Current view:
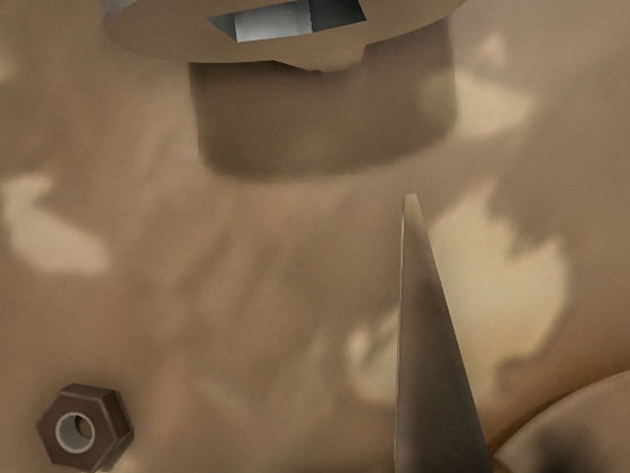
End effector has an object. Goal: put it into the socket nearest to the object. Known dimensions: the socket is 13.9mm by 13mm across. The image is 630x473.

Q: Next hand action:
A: Twist the object 5 deg counterclockwise, as seen from its rear end. Shift the object 0.93 cm left. Then push it straight in.
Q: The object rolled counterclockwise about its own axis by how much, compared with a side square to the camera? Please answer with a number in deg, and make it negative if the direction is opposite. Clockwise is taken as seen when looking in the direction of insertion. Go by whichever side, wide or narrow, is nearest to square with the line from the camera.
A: -3
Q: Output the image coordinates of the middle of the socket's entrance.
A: (291, 20)
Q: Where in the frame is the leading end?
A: (408, 193)
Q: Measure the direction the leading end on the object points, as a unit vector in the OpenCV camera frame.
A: [-0.13, -0.99, -0.09]
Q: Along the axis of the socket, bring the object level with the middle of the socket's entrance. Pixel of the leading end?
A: (386, 6)
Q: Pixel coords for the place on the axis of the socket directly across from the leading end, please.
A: (315, 205)
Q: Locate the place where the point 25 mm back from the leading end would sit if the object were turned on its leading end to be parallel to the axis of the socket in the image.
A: (438, 440)
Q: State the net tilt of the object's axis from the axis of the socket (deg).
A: 1 deg
